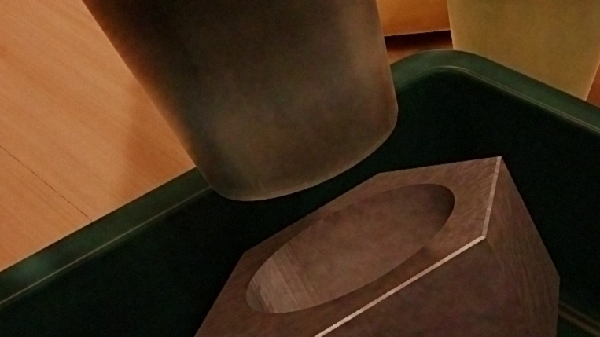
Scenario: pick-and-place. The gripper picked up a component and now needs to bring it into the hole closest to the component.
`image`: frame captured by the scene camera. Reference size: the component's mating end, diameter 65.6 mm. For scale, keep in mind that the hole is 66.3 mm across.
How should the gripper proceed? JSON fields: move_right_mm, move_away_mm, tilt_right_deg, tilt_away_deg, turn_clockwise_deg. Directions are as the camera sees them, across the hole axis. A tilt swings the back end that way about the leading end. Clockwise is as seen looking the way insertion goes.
{"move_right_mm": -2.0, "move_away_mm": 2.4, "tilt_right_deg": -5, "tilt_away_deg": 7, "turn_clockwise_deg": 0}
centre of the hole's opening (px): (348, 245)
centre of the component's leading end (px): (305, 150)
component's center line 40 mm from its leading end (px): (249, 20)
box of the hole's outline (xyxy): [246, 184, 454, 313]
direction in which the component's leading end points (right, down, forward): [0.37, 0.85, 0.39]
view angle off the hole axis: 70°
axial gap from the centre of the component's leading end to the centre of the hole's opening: 31.3 mm
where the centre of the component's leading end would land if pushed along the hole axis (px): (355, 244)
